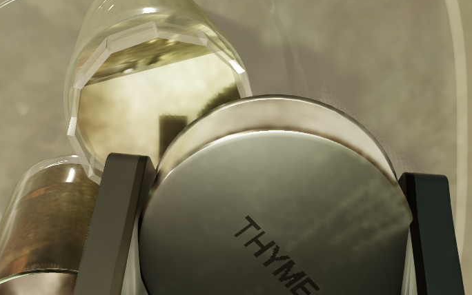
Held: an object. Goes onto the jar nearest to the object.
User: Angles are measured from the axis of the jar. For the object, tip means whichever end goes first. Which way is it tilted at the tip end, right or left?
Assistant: right
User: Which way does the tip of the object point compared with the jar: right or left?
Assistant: Right
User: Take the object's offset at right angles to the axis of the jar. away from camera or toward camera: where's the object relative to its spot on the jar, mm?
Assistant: away from camera, 15 mm
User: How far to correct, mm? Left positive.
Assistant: 13 mm
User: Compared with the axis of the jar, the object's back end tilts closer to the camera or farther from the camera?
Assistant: Closer
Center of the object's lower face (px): (274,212)
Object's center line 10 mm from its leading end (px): (275,243)
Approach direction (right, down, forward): [-0.24, -0.36, 0.90]
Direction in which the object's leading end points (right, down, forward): [0.02, -0.35, 0.94]
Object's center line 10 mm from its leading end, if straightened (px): (290,243)
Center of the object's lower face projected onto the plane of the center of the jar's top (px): (248,164)
